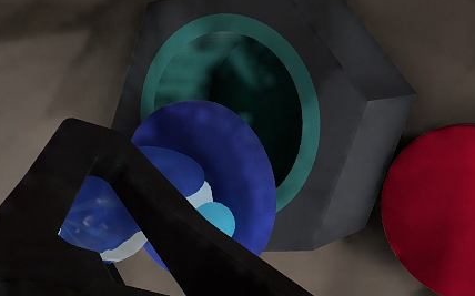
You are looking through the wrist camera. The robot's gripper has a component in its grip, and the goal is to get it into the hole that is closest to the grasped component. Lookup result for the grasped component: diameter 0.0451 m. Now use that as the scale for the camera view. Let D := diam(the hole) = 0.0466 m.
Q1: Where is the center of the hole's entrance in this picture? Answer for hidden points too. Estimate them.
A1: (223, 119)

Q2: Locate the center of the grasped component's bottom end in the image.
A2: (202, 188)

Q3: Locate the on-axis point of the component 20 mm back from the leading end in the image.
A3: (148, 201)

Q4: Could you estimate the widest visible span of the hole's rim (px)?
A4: 175

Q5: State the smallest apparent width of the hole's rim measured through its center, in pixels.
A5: 147

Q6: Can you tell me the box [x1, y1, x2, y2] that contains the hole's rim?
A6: [153, 31, 302, 206]

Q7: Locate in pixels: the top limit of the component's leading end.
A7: (185, 101)

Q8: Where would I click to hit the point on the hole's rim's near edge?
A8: (300, 102)

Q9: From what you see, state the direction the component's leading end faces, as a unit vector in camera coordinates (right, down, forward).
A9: [0.67, -0.05, 0.74]

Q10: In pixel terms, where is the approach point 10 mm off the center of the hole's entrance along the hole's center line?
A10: (202, 122)

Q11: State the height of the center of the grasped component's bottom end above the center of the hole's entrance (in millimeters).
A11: 14

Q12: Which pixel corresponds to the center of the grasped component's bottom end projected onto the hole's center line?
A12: (194, 123)

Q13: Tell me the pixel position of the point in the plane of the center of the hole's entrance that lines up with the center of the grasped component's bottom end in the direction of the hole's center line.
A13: (231, 181)

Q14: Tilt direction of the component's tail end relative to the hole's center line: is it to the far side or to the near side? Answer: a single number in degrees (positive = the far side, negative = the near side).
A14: +5.3
